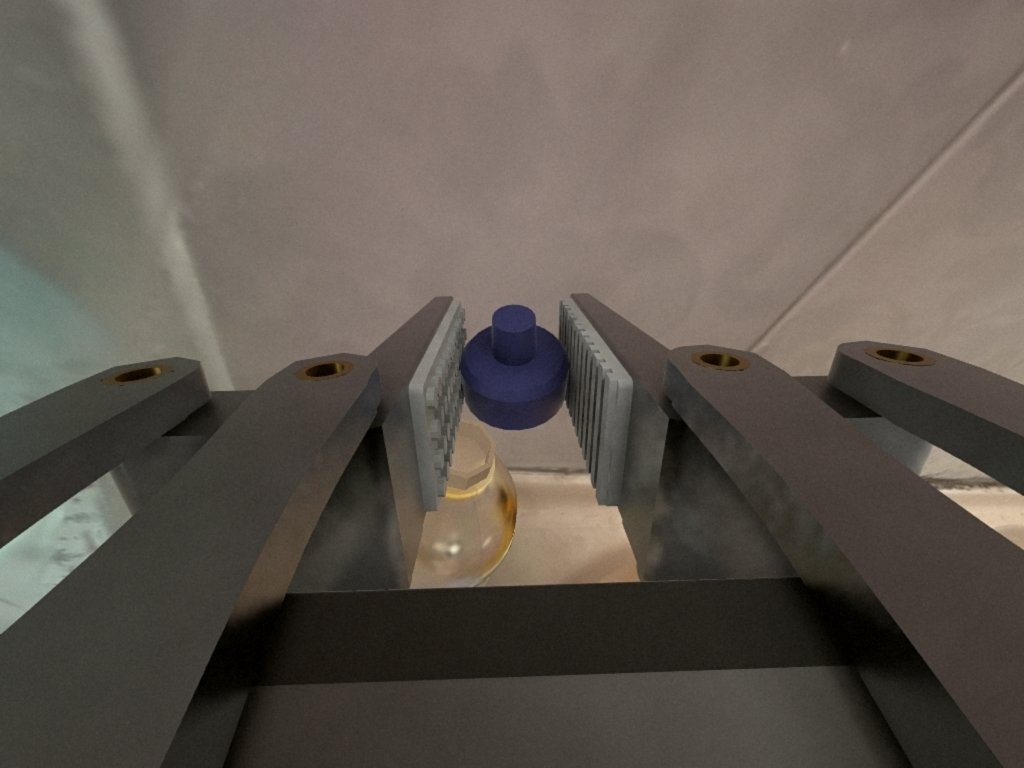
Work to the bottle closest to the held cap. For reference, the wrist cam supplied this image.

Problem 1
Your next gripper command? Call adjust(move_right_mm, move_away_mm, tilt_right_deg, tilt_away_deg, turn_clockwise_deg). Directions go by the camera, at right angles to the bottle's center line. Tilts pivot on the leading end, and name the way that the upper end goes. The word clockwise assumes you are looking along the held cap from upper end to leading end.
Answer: adjust(-7.8, -5.4, 15, 4, 0)
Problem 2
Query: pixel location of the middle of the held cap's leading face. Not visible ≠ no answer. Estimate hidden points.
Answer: (514, 388)
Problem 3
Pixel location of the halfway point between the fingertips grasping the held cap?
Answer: (513, 342)
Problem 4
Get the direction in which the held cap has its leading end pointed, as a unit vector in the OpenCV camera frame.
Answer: [0.01, 0.66, 0.75]
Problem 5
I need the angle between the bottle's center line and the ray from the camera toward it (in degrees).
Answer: 33.8 degrees
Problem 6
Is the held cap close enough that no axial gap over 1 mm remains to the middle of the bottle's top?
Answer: No
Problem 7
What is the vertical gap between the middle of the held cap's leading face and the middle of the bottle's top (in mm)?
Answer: 23 mm
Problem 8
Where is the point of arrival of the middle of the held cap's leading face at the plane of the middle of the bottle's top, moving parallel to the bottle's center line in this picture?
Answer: (494, 439)
